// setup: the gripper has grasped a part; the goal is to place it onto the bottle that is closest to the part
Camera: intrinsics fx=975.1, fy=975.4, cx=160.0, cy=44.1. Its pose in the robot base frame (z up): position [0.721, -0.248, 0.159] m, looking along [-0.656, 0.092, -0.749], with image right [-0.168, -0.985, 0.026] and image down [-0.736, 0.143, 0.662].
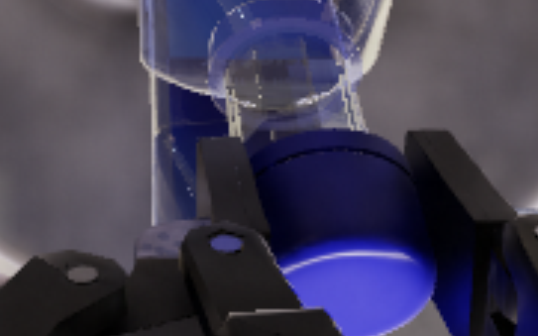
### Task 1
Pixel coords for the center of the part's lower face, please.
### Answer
[320, 189]
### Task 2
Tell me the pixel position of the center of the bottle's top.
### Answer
[298, 153]
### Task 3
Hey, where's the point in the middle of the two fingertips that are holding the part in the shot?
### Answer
[318, 191]
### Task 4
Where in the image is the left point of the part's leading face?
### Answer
[231, 204]
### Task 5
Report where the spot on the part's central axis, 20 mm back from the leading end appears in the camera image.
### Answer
[340, 287]
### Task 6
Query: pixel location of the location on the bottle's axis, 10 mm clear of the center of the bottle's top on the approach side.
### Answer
[305, 194]
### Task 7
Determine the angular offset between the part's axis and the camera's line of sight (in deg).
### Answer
52°
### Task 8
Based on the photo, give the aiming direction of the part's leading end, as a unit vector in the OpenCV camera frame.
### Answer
[-0.04, -0.67, 0.74]
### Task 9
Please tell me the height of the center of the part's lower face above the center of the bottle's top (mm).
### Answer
14.7 mm
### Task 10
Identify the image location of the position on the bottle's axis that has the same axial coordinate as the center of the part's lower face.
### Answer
[309, 214]
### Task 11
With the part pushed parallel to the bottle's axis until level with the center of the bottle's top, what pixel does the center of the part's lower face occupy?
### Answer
[309, 128]
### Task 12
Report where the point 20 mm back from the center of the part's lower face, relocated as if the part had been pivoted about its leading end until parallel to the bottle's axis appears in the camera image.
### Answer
[339, 286]
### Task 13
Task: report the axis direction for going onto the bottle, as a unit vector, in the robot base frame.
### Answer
[0.00, 0.00, -1.00]
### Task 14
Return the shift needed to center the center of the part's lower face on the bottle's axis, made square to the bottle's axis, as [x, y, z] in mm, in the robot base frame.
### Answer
[-6.5, 2.5, 0.0]
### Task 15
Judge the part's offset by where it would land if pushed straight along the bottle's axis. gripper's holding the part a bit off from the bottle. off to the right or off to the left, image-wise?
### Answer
to the right
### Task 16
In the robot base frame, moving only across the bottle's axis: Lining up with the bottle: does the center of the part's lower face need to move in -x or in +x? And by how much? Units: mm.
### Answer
-x, 6.5 mm
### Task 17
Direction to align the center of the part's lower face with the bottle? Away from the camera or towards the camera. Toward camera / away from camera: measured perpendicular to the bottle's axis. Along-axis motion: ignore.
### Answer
Away
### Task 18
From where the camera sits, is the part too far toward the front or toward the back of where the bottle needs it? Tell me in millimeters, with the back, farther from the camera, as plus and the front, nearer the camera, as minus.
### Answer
-6.4 mm
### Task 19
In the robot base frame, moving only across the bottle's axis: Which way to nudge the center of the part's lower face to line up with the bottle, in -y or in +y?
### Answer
+y
